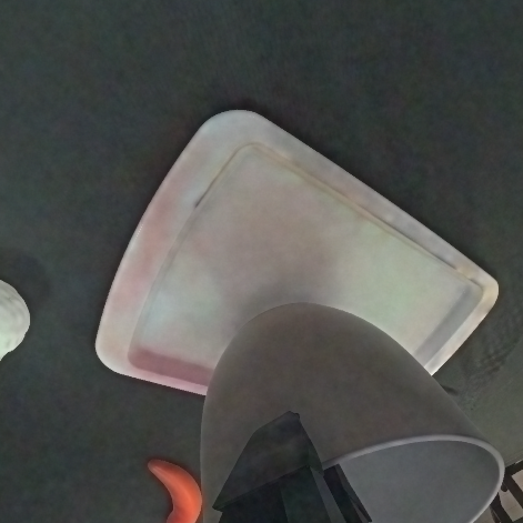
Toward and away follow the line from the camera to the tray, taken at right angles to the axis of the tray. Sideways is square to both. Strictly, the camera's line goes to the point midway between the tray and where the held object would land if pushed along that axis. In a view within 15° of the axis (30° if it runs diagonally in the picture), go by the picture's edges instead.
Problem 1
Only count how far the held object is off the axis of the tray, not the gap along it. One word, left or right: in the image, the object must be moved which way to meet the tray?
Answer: right
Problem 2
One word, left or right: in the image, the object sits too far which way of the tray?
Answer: left
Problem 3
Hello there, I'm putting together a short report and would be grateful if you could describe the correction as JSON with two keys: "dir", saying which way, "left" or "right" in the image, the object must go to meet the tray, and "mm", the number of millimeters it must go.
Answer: {"dir": "right", "mm": 26.0}
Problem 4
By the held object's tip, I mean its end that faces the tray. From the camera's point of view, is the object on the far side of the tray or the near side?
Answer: The far side
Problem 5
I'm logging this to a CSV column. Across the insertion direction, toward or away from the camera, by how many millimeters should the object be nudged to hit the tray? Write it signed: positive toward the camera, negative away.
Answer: 5.6
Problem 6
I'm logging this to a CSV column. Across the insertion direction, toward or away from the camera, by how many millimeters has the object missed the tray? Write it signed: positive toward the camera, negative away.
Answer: -5.6
